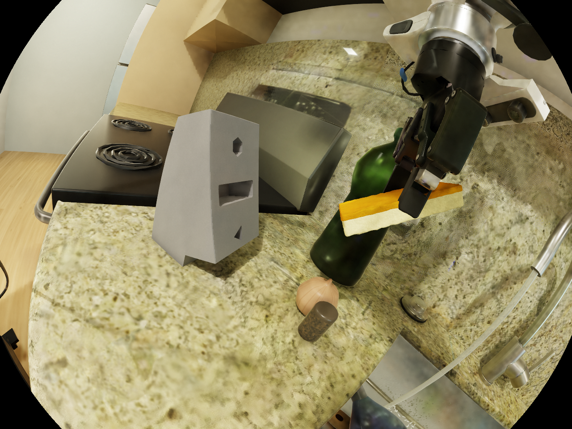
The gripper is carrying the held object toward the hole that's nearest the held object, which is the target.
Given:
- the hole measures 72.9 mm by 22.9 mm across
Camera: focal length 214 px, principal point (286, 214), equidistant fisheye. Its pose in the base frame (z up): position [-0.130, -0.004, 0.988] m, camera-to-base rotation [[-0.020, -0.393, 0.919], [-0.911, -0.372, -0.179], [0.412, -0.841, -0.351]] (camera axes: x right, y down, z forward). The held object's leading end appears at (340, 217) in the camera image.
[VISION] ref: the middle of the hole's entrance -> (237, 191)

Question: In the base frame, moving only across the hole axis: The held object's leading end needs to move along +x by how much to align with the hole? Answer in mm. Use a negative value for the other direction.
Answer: 7.9

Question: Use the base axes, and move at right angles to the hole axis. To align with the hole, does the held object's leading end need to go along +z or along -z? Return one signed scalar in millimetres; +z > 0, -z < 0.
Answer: 15.4

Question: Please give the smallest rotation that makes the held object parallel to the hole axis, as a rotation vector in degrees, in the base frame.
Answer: [15, -10, -6]

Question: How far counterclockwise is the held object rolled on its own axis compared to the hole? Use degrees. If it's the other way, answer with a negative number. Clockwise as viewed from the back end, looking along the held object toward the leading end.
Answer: -0.5

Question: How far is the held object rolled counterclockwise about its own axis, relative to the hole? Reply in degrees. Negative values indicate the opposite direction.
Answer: -0.5

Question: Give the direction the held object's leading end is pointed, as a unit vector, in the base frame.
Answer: [0.18, 0.72, -0.67]

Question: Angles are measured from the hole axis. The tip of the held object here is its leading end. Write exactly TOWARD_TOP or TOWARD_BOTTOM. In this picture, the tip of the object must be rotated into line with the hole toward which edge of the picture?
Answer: TOWARD_TOP

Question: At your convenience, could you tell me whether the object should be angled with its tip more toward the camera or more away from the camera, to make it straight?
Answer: Away

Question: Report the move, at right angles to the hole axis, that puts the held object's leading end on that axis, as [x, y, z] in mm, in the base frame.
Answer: [7.9, 4.3, 15.4]

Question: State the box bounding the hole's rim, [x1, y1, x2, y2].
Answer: [218, 179, 252, 207]

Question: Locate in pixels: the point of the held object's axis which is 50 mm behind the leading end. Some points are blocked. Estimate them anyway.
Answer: (389, 206)

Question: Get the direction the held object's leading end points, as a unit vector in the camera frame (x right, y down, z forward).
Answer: [-0.93, 0.23, 0.27]

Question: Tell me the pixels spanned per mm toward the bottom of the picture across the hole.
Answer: 0.9

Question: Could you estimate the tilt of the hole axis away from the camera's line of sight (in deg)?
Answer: 57.3°

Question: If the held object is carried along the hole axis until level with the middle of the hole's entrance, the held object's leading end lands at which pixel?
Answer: (235, 207)

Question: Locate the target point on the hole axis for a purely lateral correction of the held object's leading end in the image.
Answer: (342, 199)
